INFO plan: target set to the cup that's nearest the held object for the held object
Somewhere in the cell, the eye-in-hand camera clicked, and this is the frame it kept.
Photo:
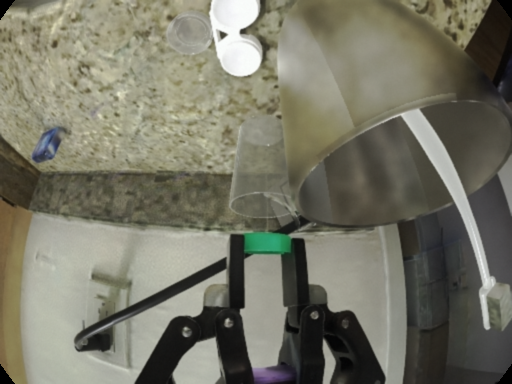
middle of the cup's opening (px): [264, 207]
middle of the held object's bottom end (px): [264, 236]
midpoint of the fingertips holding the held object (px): [264, 240]
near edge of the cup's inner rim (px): [263, 193]
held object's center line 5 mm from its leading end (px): [264, 245]
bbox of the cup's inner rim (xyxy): [230, 193, 297, 217]
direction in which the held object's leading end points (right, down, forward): [0.04, -0.94, 0.35]
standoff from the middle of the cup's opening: 30.0 mm
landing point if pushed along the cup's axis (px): [264, 189]
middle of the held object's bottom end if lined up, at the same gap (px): [264, 246]
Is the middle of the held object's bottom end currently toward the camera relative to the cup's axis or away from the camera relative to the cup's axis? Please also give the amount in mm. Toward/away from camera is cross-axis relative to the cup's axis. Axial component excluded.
31.0 mm toward
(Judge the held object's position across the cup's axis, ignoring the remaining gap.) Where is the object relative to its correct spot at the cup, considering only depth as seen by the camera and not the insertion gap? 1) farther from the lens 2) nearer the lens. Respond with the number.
2
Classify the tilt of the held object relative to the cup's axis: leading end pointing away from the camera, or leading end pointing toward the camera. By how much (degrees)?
4.8° toward
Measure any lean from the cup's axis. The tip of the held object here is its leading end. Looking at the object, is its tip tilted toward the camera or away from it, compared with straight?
toward
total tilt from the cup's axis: 5.2°
